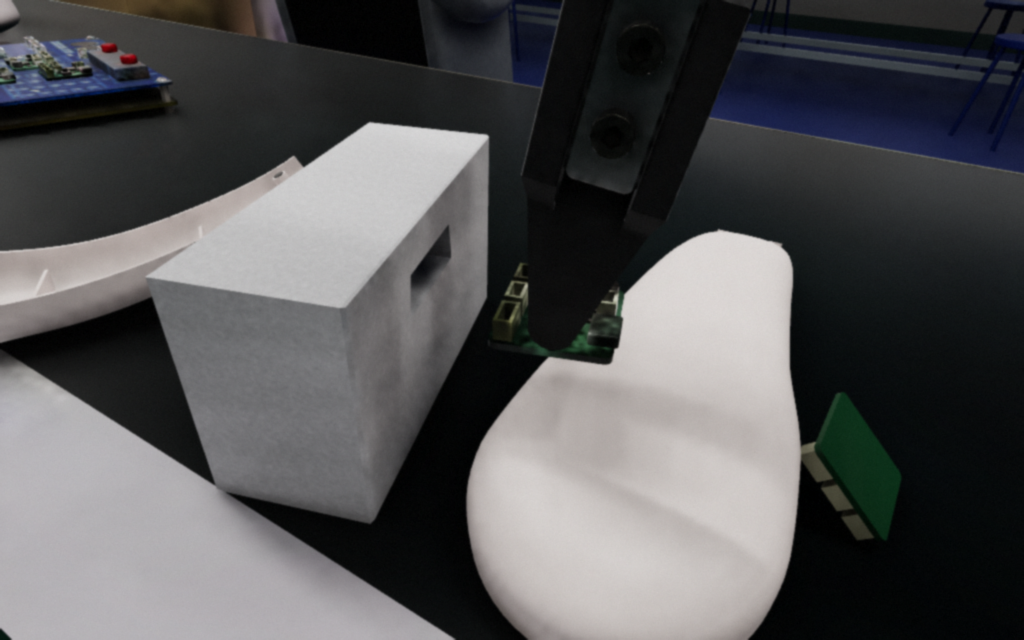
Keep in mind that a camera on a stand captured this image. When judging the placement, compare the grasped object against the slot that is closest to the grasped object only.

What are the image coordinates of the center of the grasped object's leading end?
[502, 301]
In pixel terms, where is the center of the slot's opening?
[431, 267]
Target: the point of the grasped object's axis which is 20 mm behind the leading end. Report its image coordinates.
[604, 314]
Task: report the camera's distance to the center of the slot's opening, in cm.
14.6 cm
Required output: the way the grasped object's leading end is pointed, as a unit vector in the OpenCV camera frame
[-0.97, -0.13, 0.20]
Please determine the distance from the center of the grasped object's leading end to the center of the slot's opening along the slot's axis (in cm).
2.09 cm
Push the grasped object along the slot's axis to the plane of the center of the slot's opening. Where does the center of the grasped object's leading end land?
[402, 285]
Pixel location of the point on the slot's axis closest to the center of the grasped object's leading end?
[520, 279]
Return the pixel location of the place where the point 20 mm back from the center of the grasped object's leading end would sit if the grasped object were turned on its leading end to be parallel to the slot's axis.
[604, 316]
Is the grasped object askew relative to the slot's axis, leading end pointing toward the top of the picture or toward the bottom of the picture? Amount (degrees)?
Down, 1°
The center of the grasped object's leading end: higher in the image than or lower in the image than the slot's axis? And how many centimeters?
Lower, 0.49 cm
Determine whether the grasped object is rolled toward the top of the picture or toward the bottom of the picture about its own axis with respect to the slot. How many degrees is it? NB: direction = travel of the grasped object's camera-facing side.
0°
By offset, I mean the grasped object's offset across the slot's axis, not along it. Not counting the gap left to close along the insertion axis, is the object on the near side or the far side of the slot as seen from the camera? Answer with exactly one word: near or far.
near
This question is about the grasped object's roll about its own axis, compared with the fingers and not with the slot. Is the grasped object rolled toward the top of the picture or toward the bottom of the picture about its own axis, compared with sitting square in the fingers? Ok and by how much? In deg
Down, 1°
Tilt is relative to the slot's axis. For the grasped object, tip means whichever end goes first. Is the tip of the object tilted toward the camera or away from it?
away
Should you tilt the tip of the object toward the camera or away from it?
toward
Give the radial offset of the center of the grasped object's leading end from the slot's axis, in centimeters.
1.84 cm
